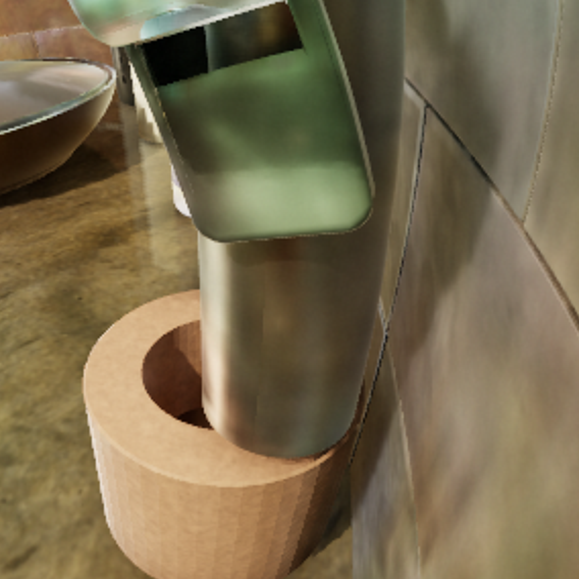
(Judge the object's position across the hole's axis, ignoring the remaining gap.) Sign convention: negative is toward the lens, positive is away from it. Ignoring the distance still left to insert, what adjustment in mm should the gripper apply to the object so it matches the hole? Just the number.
9.8
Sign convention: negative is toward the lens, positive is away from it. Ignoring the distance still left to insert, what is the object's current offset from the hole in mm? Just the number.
-9.8
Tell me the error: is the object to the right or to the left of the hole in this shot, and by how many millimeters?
To the right, 11.0 millimeters
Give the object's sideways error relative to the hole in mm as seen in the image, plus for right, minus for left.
+11.0 mm
